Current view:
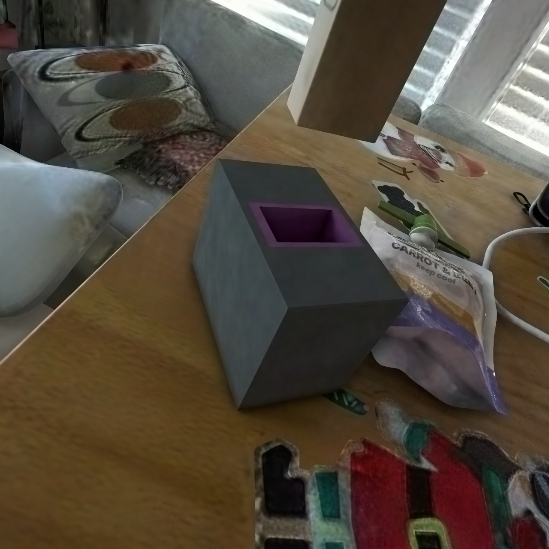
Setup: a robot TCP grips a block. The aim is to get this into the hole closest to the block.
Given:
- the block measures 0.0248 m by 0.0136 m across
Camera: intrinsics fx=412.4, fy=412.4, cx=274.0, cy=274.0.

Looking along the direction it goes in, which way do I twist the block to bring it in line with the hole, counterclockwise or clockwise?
Twist it 10° counterclockwise.

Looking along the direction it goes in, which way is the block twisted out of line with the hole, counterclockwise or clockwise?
It's twisted 10° clockwise out of line.

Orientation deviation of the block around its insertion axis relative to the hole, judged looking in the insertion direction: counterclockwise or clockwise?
clockwise

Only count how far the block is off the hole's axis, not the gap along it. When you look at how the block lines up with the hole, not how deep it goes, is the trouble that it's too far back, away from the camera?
Yes

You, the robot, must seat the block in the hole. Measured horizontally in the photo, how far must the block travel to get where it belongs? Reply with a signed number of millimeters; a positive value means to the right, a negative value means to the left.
+5.6 mm

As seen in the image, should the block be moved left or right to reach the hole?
Right

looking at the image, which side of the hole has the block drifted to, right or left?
left
